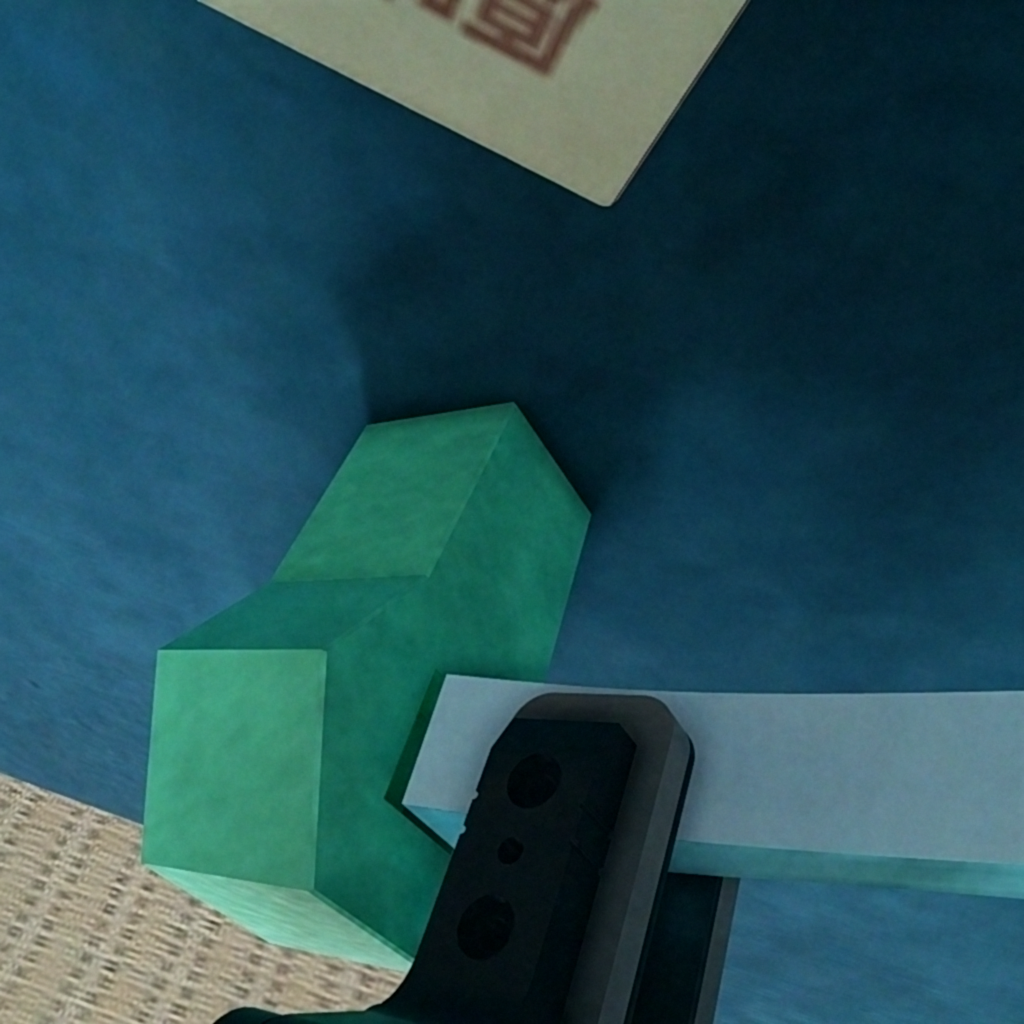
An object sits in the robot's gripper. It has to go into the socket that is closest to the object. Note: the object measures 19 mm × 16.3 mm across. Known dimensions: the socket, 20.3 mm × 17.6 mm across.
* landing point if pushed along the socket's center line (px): (422, 763)
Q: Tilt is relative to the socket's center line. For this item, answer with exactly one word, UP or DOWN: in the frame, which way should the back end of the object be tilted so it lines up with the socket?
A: DOWN
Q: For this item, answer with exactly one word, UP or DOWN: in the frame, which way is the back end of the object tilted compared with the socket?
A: UP
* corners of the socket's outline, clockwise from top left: (435, 668), (494, 729), (450, 855), (383, 798)
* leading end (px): (455, 765)
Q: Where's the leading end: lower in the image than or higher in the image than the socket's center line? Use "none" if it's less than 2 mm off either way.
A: none
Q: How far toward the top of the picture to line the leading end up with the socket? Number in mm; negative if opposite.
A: 0.4
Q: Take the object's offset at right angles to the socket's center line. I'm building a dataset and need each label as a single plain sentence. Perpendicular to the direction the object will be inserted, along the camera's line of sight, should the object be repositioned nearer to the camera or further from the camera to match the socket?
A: It should be repositioned further from the camera.
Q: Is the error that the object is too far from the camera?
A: No
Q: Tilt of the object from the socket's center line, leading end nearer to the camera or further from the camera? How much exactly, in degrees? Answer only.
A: nearer, 2°
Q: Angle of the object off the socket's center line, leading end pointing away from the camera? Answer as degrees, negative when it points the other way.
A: -2
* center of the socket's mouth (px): (443, 761)
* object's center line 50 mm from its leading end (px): (820, 777)
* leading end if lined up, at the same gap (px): (476, 763)
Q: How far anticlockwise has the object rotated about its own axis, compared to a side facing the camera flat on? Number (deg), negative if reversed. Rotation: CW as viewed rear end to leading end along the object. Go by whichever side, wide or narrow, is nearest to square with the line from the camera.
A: -26
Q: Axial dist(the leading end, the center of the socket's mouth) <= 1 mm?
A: no
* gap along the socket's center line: 5.9 mm
